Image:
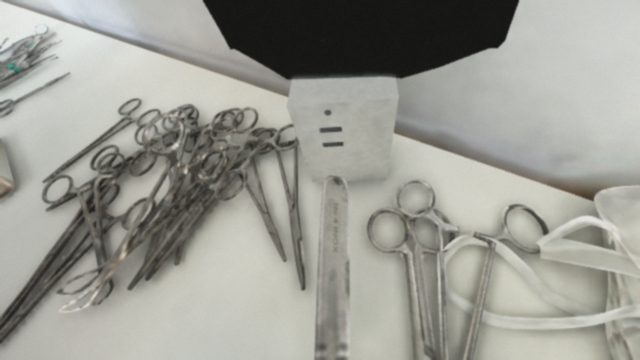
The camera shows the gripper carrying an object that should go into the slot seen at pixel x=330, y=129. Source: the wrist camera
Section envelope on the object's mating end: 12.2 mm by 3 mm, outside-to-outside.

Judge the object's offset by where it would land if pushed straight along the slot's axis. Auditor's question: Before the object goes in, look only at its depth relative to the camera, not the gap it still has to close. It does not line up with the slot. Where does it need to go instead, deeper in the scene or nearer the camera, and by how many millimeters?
Deeper in the scene, 2.6 mm
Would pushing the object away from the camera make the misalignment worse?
No
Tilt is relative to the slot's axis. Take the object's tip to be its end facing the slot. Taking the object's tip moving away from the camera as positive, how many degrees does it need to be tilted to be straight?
-4°
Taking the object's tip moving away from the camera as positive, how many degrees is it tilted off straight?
4°
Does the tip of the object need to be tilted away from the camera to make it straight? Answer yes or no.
no
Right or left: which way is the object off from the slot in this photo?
It's off to the right.
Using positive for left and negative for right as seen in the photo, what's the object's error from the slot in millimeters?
-3.7 mm
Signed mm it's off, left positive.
-3.7 mm
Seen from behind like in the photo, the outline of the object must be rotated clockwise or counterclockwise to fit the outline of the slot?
counterclockwise
